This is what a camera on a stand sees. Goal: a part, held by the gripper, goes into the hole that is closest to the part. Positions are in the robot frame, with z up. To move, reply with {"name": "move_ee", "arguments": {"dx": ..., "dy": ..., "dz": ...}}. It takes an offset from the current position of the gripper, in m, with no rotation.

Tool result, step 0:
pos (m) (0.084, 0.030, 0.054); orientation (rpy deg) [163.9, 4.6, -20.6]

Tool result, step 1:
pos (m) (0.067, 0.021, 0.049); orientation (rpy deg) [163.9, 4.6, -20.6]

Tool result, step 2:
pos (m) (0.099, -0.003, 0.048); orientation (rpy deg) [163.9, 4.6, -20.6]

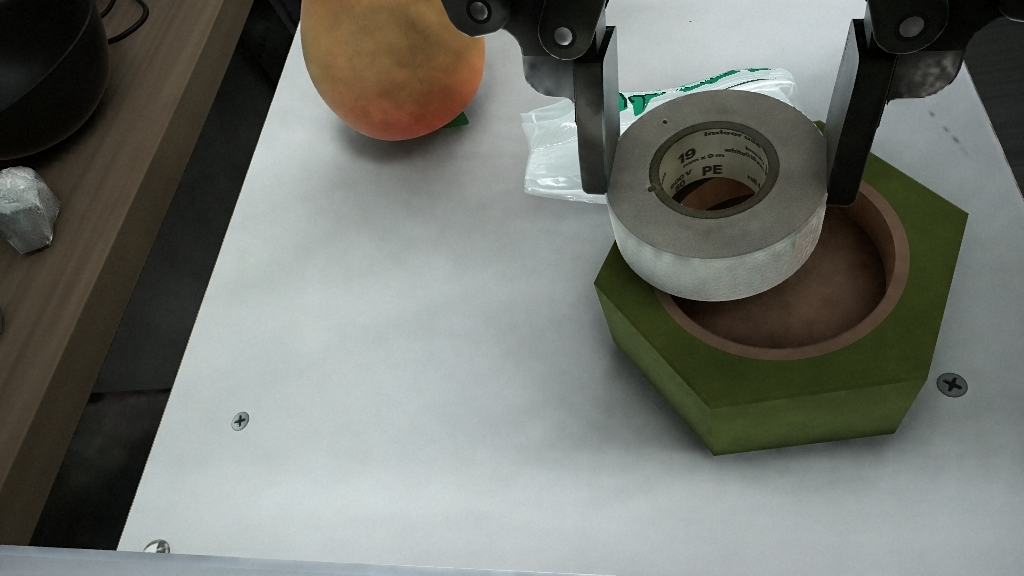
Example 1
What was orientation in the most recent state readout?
[163.9, 4.6, -20.6]

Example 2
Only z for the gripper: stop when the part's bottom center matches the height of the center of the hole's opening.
{"name": "move_ee", "arguments": {"dx": 0.000, "dy": 0.000, "dz": -0.001}}

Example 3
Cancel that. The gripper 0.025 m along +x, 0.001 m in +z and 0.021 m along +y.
{"name": "move_ee", "arguments": {"dx": 0.025, "dy": 0.021, "dz": 0.001}}
